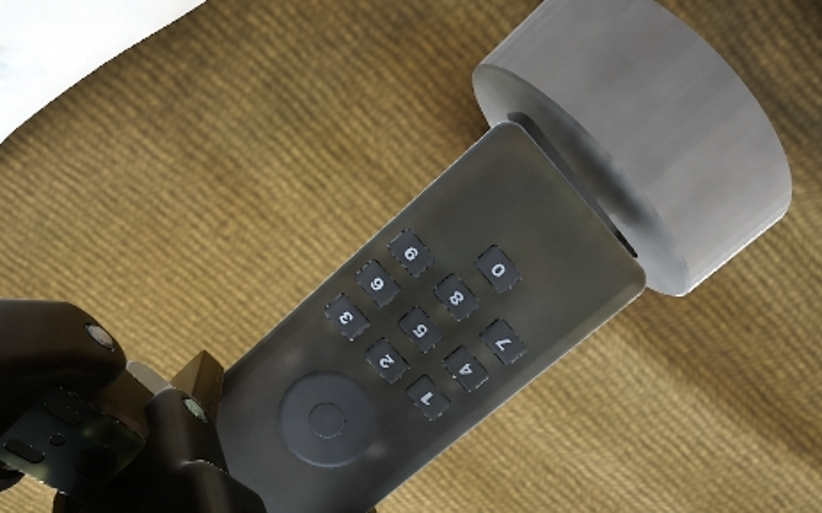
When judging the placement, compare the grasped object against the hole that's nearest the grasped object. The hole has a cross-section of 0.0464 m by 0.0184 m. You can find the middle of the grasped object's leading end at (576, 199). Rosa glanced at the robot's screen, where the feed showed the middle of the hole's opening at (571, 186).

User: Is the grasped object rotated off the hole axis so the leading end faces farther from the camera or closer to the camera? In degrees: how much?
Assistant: 0.2° farther
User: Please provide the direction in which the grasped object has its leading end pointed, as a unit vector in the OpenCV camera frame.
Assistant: [0.74, -0.65, -0.21]
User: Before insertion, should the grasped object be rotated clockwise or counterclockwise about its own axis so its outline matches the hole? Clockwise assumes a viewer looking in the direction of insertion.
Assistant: clockwise
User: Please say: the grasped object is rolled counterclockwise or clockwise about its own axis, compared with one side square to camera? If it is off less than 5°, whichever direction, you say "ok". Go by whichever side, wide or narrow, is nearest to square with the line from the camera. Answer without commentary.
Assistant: clockwise
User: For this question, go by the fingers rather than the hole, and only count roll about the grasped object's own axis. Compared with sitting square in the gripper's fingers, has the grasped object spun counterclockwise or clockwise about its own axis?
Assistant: counterclockwise
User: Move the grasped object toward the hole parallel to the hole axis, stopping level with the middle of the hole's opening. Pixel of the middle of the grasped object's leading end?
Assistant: (603, 175)
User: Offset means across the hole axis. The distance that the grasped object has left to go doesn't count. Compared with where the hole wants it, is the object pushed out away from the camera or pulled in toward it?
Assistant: Pulled in
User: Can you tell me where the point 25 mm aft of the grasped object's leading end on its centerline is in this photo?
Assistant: (482, 280)
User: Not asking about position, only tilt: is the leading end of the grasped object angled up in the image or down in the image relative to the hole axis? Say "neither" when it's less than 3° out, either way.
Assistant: neither
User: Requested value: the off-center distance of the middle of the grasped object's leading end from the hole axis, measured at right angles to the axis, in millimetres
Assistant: 26.2
